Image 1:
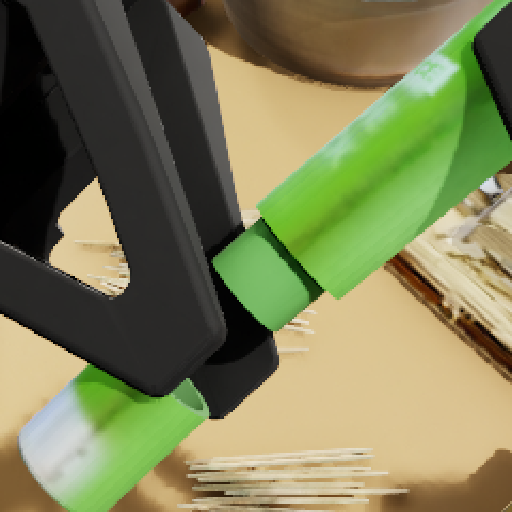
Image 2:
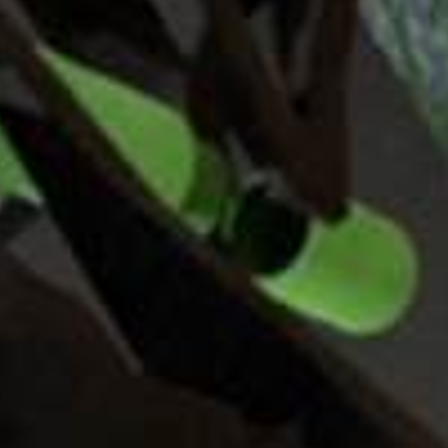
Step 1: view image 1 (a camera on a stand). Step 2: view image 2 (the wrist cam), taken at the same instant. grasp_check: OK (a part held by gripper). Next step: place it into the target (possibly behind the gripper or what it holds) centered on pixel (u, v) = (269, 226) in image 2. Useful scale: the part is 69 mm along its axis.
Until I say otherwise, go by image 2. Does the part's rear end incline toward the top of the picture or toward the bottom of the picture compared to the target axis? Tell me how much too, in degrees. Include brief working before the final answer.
Leading end at [191, 191]
10 mm back along its center line: [145, 171]
If it were straight, that would be at [143, 167]
The difference has a component of 2.6 px toward the bottom of the picture
At about 7.03 px/mm, that's 2.6 / 7.03 = 0.4 mm
Its rear end leans asin(0.4 / 10) = 2° that way, so its leading end points toward the top of the picture
=> down, 2°
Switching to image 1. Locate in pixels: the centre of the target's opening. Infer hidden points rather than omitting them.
[166, 372]
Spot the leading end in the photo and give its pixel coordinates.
[244, 295]
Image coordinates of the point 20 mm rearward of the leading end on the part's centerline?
[348, 209]
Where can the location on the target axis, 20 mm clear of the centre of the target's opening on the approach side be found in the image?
[259, 283]
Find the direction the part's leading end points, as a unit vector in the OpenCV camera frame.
[-0.73, 0.64, 0.25]
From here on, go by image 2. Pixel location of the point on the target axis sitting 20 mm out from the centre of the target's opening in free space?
[180, 182]
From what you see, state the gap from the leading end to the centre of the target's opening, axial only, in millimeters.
17.1 mm
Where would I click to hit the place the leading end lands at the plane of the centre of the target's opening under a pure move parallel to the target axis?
[267, 228]
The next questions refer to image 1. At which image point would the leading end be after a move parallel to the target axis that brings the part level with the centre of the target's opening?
[165, 372]
